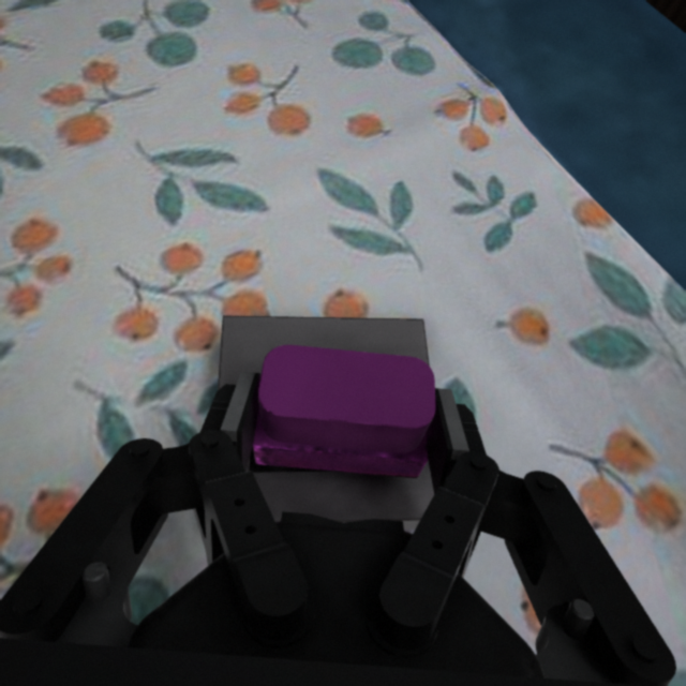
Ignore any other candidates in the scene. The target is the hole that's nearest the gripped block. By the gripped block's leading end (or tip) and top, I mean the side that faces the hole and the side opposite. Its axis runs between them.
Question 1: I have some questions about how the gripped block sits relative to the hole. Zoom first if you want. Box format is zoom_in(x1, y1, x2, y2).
zoom_in(160, 280, 530, 650)
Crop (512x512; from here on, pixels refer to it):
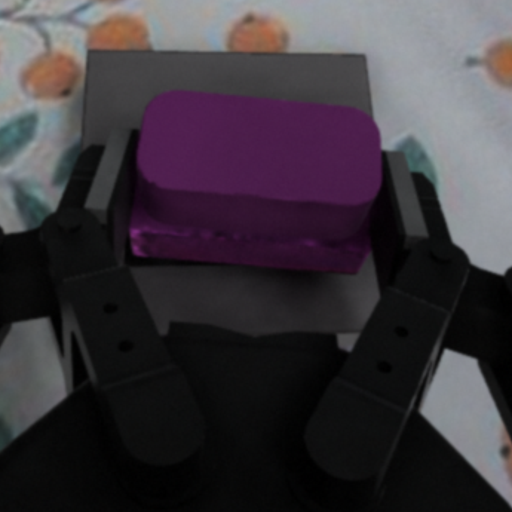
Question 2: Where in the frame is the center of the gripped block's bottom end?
(249, 212)
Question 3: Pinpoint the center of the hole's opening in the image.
(235, 207)
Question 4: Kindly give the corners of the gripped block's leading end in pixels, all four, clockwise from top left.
(148, 153), (356, 173), (358, 275), (131, 255)
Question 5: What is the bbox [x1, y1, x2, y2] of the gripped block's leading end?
[131, 153, 358, 275]
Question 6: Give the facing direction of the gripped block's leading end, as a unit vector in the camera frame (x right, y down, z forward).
[-0.08, 0.54, 0.84]
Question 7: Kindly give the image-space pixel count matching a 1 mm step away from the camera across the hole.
3.2
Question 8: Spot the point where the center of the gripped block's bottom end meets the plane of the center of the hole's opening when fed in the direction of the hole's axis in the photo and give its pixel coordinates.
(247, 217)
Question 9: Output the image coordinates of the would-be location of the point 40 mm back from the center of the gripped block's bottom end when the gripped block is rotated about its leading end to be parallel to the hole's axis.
(265, 163)
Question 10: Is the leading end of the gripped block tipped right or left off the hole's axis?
Right
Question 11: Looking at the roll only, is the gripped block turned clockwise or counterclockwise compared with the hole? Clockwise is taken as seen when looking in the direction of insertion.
Clockwise
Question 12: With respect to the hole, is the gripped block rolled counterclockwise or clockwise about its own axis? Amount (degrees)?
Clockwise, 7 degrees
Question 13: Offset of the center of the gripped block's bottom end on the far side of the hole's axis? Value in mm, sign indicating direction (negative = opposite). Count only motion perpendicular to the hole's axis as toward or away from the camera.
-1.9
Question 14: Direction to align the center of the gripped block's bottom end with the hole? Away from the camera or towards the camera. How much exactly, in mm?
Away, 1.9 mm
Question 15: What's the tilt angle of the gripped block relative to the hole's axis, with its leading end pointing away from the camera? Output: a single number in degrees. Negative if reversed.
-5
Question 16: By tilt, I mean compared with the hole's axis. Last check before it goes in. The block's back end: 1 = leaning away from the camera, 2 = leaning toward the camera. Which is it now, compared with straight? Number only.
1
